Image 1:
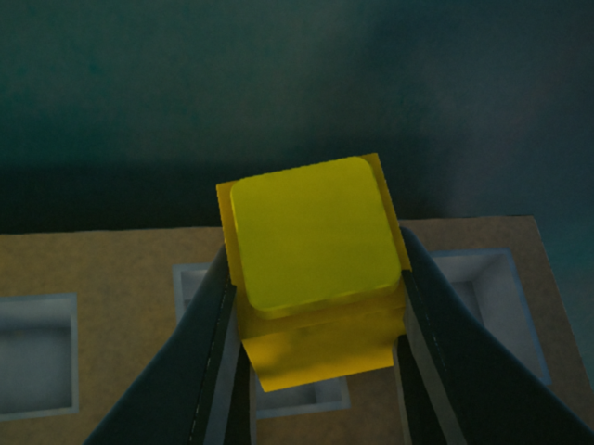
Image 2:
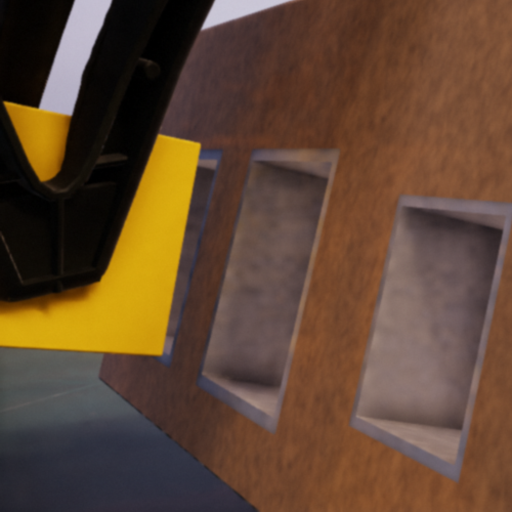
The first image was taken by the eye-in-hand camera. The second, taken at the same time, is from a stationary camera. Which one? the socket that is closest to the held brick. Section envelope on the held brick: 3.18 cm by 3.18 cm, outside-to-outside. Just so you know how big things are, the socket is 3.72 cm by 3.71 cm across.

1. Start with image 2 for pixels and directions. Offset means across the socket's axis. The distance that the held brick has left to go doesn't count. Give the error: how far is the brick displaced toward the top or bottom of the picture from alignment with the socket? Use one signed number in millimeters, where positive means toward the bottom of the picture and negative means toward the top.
-1.5 mm
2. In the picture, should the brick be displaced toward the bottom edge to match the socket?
Yes
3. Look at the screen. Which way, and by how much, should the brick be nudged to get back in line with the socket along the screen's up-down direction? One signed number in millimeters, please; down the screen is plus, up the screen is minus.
+1.5 mm
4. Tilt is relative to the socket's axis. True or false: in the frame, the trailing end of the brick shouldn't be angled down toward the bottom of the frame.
True
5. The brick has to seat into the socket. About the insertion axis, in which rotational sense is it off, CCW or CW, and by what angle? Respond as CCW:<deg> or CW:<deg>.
CCW:2
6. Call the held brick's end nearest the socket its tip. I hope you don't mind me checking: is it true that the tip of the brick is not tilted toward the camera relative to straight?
Yes
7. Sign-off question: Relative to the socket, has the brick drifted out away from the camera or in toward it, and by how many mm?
Out away from the camera, 10.5 mm
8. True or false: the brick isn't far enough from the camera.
False
